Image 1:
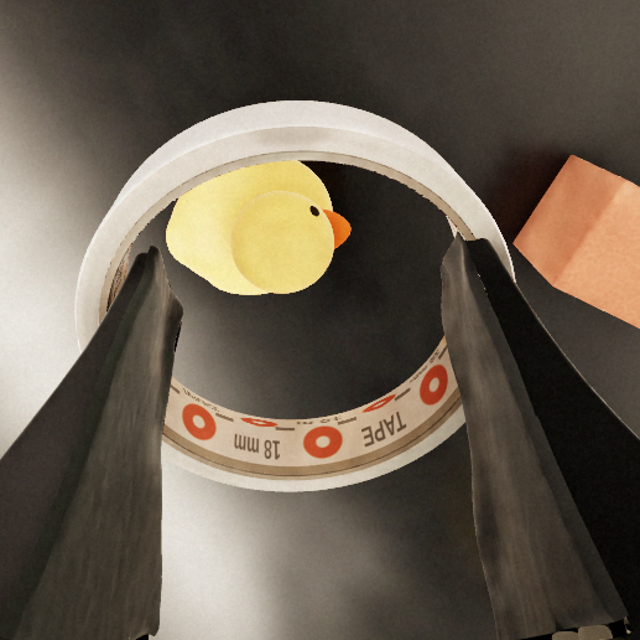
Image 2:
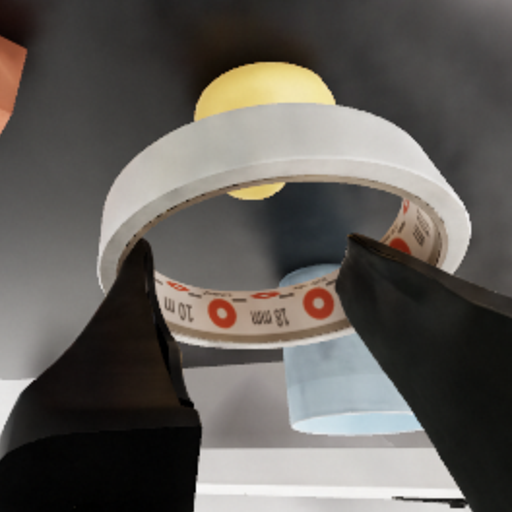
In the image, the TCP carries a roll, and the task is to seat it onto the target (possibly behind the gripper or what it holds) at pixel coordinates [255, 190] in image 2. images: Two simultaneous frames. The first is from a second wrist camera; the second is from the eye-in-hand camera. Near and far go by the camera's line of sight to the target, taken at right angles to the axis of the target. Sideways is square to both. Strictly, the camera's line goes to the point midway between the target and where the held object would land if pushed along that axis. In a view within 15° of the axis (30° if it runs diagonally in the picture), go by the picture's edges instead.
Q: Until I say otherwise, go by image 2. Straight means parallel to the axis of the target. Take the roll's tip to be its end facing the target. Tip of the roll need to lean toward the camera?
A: Yes
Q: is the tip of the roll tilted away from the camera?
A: yes
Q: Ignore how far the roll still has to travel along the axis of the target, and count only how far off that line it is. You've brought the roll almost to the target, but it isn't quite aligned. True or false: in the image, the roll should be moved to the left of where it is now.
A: False
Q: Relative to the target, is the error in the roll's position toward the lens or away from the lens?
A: Toward the lens
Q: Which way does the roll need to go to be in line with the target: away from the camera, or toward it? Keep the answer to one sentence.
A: It needs to go away from the camera.
